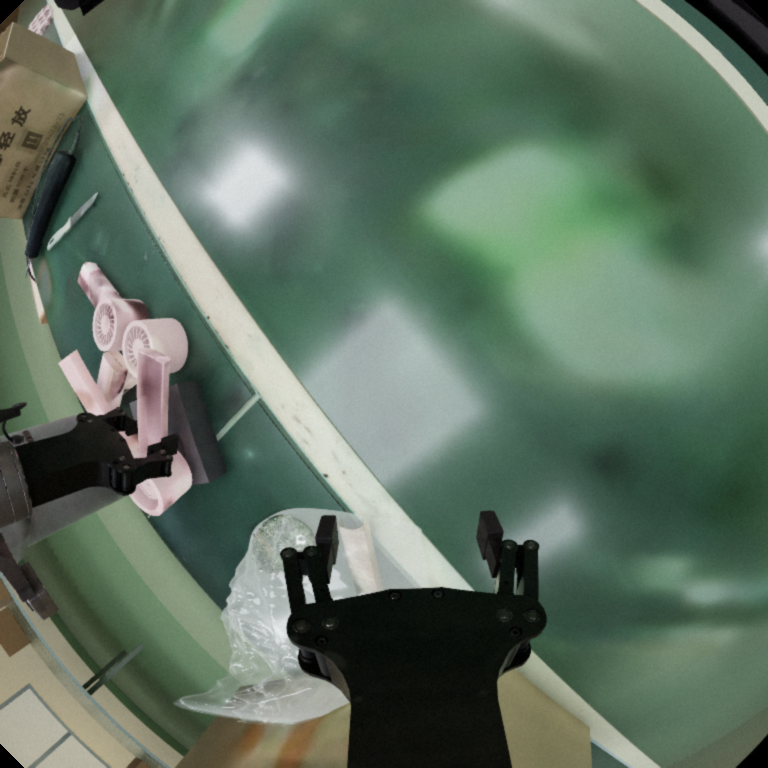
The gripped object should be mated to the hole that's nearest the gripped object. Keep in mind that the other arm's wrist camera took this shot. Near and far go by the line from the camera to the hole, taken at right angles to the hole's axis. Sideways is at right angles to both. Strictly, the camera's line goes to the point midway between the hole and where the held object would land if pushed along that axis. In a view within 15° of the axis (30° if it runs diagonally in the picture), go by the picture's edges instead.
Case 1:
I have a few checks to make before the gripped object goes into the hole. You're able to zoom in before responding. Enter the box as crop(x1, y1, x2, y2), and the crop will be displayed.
crop(80, 360, 240, 520)
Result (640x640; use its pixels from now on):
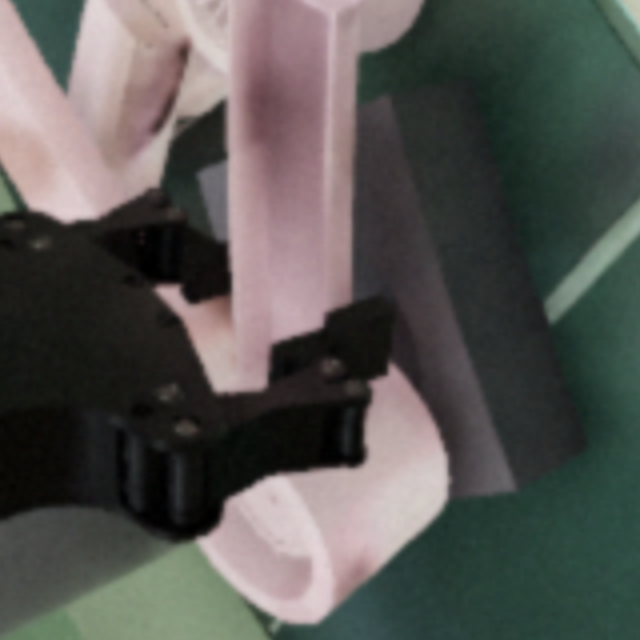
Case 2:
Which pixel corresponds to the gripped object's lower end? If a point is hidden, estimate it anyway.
[363, 428]
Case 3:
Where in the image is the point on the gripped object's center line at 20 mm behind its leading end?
[315, 465]
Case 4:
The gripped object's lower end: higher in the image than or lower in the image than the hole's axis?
Lower
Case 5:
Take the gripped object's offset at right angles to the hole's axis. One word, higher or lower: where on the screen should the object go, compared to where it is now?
higher
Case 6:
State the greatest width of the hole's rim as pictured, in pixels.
235
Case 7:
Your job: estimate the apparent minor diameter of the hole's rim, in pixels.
135
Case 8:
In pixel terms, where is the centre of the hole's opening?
[341, 350]
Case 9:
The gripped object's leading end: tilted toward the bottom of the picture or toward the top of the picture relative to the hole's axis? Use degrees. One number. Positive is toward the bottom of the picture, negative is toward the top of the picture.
-9.1
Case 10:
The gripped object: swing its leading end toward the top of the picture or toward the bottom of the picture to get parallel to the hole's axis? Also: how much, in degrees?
9.1° down
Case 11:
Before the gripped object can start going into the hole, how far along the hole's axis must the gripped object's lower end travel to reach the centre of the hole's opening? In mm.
8 mm
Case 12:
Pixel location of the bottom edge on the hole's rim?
[388, 458]
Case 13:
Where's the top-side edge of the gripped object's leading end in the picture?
[306, 330]
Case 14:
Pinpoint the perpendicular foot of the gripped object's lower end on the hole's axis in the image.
[320, 359]
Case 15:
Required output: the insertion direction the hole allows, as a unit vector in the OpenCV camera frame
[0.24, -0.16, 0.96]
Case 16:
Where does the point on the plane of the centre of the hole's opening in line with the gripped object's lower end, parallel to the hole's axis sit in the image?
[384, 418]
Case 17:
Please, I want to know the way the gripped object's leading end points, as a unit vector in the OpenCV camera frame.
[0.21, -0.31, 0.93]
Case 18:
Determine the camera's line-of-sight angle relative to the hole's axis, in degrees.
52.2
